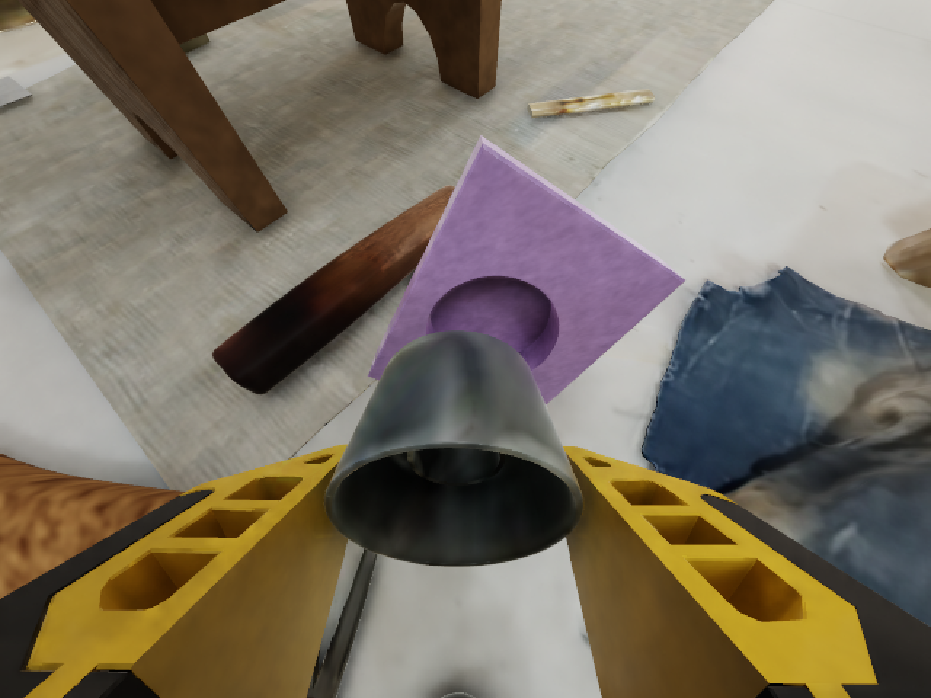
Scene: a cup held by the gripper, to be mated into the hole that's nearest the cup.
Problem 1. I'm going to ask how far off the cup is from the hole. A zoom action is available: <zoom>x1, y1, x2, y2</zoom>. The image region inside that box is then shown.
<zoom>190, 110, 680, 600</zoom>
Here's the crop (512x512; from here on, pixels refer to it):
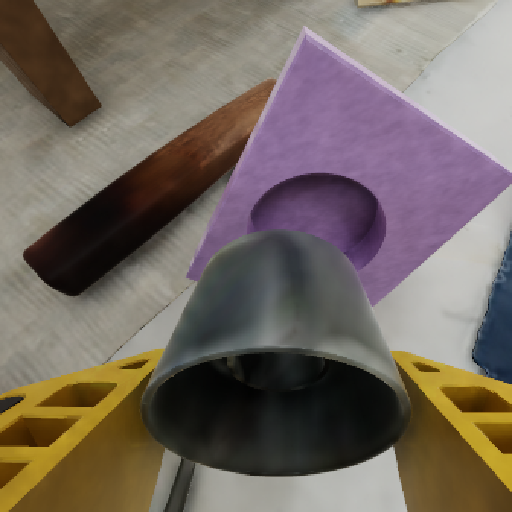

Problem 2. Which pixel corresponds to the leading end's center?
[280, 291]

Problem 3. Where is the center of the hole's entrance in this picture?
[315, 236]

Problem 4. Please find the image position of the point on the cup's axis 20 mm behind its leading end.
[279, 341]

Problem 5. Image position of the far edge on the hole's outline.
[315, 284]

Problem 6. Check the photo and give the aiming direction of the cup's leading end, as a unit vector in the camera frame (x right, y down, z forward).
[0.00, -0.60, 0.80]

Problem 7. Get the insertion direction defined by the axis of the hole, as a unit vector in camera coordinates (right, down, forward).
[0.01, -0.64, 0.77]

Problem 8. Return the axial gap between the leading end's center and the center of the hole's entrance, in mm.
34

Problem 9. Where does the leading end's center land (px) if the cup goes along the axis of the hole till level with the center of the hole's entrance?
[282, 230]

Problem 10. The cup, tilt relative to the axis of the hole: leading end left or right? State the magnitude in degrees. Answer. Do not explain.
0°

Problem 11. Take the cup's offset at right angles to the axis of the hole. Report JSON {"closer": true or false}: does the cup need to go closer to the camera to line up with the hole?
{"closer": false}

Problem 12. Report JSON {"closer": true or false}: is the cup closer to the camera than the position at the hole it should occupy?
{"closer": true}

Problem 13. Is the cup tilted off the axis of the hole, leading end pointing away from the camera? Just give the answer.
yes

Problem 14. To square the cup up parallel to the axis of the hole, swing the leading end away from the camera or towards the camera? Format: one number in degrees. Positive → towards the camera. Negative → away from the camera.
3
